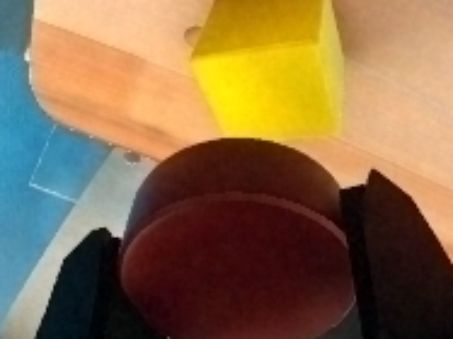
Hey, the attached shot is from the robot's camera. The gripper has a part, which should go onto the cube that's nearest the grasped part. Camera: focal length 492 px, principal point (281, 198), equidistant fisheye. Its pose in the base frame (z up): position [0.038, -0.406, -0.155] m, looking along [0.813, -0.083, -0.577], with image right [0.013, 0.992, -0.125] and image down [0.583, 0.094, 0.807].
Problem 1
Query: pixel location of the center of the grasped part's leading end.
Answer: (241, 226)
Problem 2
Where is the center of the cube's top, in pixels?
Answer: (266, 99)
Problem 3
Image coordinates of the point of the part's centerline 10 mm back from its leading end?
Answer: (239, 264)
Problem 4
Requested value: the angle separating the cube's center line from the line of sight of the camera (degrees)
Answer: 43.7 degrees
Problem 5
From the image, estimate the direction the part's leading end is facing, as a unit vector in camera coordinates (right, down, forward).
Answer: [-0.03, -0.64, 0.77]
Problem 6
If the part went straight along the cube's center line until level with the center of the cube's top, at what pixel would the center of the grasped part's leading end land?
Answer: (266, 105)
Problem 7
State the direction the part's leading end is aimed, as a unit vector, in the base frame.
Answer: [0.26, -0.15, -0.95]
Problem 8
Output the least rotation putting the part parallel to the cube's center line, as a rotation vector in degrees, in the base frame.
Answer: [9, 15, 0]
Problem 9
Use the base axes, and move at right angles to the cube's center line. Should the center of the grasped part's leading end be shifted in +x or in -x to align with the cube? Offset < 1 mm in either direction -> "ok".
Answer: -x
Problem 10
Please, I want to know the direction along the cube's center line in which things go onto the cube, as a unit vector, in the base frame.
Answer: [0.00, 0.00, -1.00]
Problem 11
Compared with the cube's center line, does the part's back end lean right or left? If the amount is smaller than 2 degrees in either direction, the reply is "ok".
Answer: right
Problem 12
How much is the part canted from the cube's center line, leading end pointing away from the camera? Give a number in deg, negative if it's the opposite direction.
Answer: 16.4
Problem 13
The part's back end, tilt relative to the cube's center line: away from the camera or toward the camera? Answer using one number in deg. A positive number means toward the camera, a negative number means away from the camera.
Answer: 16.4
